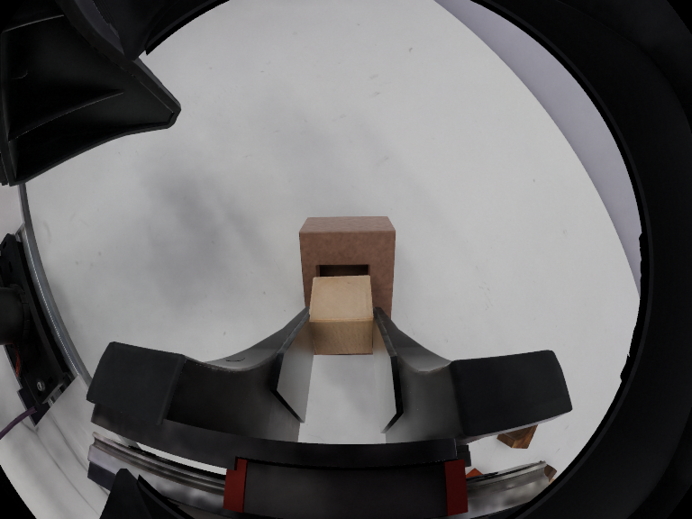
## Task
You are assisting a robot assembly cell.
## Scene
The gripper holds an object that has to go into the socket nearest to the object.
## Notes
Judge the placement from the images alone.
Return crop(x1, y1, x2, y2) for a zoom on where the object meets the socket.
crop(280, 220, 410, 350)
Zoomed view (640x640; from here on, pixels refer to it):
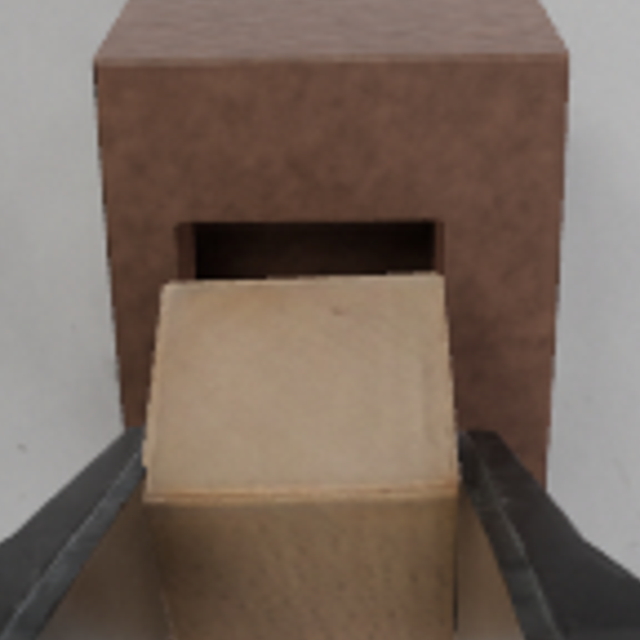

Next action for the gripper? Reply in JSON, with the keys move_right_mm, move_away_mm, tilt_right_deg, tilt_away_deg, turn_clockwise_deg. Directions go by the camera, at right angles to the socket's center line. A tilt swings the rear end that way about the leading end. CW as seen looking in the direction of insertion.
{"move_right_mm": 0.1, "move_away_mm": 2.0, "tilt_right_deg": -1, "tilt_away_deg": -19, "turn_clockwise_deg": 2}

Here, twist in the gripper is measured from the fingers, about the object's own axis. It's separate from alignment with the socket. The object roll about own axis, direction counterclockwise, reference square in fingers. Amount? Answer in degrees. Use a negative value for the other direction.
+1

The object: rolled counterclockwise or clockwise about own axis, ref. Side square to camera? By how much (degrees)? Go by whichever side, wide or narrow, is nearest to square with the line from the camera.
4 degrees counterclockwise

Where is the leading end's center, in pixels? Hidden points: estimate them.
(309, 369)

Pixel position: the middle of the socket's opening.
(312, 340)

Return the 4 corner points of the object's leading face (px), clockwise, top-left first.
(162, 279), (442, 269), (440, 447), (194, 454)

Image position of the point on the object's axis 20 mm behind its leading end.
(308, 508)

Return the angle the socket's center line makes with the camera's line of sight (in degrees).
28

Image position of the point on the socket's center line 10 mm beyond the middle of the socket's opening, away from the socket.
(310, 380)

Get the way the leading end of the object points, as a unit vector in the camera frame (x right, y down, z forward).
[0.00, -0.65, 0.76]

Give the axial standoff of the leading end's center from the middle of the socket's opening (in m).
0.0110

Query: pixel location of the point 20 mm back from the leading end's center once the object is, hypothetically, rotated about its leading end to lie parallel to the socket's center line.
(306, 463)

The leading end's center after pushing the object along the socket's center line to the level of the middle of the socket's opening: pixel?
(311, 326)
